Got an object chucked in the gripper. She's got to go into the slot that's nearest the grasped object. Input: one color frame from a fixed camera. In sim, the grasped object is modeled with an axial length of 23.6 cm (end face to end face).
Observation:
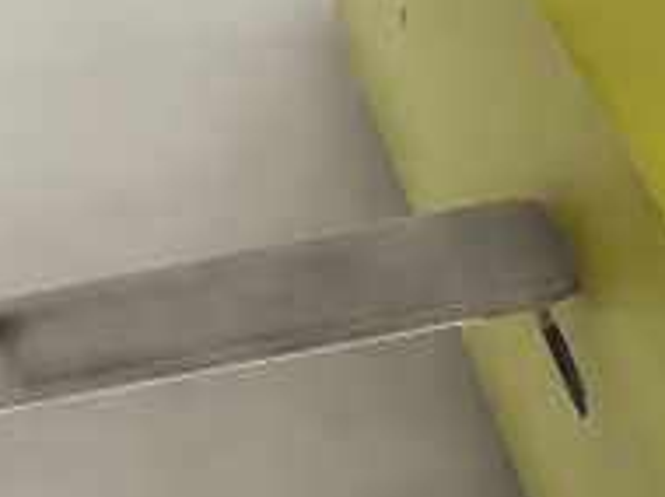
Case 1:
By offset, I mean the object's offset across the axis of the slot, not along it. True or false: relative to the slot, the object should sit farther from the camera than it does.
True
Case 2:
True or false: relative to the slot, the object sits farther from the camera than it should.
False
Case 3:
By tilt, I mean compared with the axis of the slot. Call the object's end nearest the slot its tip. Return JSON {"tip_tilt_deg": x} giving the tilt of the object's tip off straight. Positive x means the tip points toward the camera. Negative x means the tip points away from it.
{"tip_tilt_deg": 2.7}
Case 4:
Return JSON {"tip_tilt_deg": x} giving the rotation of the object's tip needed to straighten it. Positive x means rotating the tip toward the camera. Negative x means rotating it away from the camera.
{"tip_tilt_deg": -2.7}
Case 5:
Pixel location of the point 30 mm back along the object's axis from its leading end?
(143, 325)
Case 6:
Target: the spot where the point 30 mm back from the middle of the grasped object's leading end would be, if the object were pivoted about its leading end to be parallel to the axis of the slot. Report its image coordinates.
(139, 303)
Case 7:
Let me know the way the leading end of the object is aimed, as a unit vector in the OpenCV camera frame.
[0.97, -0.20, -0.14]
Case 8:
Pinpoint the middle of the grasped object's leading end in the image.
(560, 244)
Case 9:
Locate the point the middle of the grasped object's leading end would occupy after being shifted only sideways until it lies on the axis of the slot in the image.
(554, 350)
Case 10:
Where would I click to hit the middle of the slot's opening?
(559, 349)
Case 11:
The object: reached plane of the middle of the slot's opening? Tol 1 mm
yes
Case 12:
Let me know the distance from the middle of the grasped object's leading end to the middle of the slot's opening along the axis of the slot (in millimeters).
0 mm
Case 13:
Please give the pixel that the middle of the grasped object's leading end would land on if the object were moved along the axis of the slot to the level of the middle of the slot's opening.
(564, 243)
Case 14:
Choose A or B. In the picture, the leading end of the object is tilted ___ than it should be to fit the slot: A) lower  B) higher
B
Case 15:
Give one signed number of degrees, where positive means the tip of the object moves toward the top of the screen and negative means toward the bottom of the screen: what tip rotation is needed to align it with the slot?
-3.0
